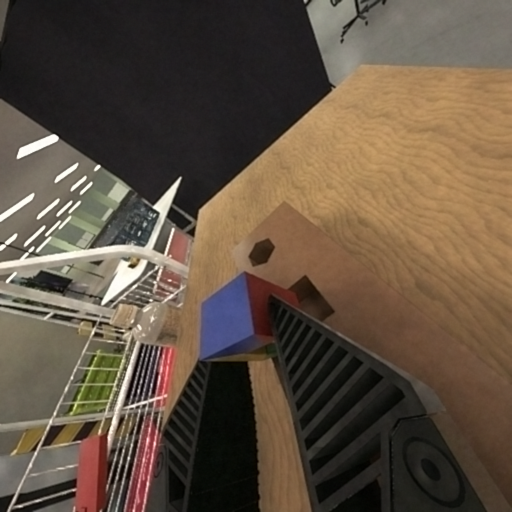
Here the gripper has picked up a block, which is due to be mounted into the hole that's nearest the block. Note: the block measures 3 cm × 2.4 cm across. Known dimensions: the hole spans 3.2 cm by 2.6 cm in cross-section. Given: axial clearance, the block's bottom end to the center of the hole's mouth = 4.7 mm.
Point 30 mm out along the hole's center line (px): (262, 290)
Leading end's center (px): (279, 326)
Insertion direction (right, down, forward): [0.61, 0.47, 0.64]
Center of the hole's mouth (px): (295, 309)
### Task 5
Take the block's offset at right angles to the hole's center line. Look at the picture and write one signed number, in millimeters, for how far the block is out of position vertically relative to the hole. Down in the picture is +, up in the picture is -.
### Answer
+11.5 mm
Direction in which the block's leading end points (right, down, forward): [0.69, 0.38, 0.62]
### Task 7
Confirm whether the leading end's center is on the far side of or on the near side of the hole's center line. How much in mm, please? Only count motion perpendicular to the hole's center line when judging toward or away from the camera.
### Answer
Far side, 2.0 mm
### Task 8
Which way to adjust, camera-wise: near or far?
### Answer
Near.
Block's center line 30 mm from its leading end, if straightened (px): (239, 311)
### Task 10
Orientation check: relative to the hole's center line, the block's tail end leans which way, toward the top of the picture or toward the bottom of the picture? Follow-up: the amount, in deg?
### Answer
Down, 6°
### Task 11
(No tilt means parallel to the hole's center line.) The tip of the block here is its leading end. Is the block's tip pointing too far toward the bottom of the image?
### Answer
No
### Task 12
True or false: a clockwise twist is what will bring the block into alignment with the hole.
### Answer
False
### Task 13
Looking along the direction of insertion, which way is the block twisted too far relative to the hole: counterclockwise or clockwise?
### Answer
clockwise
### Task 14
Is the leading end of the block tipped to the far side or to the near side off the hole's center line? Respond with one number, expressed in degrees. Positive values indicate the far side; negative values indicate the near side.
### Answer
-3
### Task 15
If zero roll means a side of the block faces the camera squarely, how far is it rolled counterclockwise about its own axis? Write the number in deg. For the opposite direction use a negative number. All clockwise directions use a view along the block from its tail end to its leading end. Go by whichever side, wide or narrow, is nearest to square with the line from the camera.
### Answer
28
